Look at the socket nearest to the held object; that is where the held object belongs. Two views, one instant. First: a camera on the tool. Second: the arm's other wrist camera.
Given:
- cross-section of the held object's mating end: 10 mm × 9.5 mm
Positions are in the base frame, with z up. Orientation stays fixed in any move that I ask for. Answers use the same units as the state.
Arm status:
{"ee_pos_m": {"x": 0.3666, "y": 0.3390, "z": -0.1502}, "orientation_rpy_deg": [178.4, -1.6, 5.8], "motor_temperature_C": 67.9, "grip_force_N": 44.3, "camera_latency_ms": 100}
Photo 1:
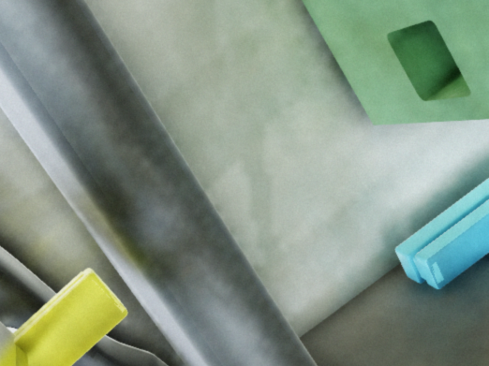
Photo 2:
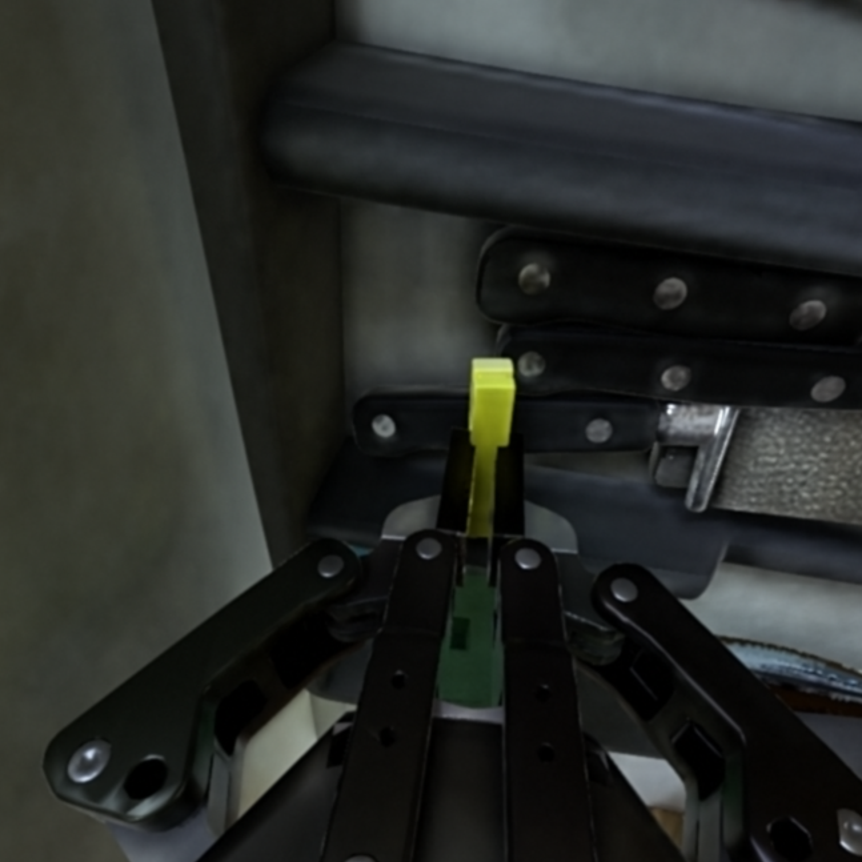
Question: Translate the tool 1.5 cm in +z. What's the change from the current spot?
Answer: {"x": 0.0000, "y": 0.0000, "z": 0.0150}
